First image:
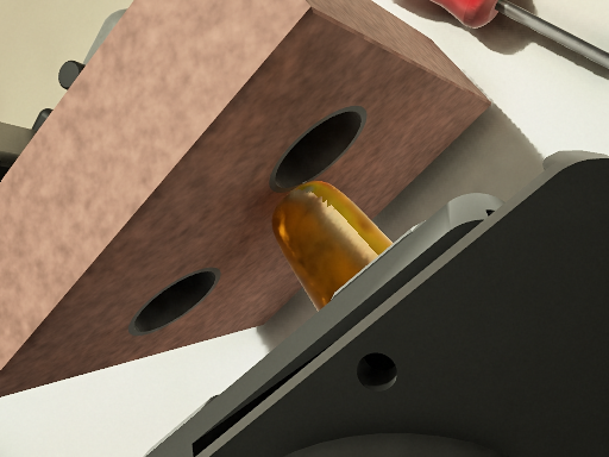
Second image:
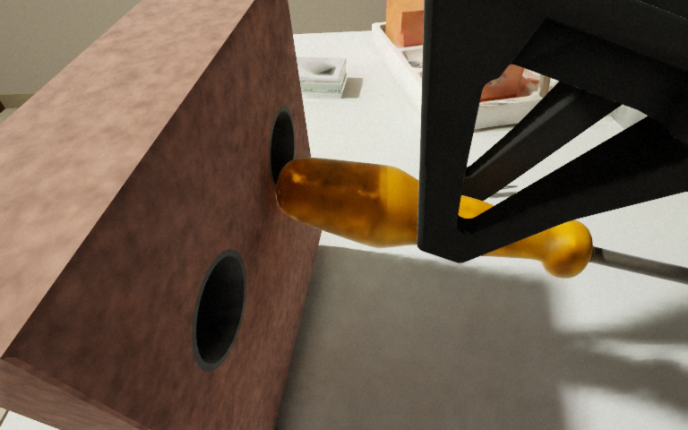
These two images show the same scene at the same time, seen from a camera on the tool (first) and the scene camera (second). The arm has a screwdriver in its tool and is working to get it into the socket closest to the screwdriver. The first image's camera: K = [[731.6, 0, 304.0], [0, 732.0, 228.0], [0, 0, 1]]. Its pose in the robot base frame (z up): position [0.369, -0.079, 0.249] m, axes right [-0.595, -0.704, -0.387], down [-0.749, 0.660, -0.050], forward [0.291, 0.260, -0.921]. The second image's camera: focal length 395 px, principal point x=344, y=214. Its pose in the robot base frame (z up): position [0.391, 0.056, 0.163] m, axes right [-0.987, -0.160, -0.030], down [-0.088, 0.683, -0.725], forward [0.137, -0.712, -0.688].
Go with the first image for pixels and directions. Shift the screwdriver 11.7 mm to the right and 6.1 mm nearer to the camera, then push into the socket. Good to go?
No. Tilt the screwdriver's rear end 9 deg nearer to the camera, pivoting on its leading end. Then make that move, and slide it straight in.

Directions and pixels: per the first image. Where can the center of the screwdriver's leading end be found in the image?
x=290, y=194

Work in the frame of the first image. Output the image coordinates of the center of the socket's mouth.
x=318, y=150

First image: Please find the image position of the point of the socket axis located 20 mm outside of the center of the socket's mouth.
x=371, y=213

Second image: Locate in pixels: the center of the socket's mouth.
x=283, y=150

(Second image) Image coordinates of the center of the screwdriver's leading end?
x=279, y=183

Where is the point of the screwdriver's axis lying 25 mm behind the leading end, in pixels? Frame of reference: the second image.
x=357, y=201

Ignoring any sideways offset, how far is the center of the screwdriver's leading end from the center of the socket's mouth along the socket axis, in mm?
1.7 mm

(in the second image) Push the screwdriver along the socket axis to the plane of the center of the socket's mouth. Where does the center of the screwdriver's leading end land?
x=273, y=182

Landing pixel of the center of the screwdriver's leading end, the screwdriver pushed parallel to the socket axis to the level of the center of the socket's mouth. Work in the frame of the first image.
x=286, y=188
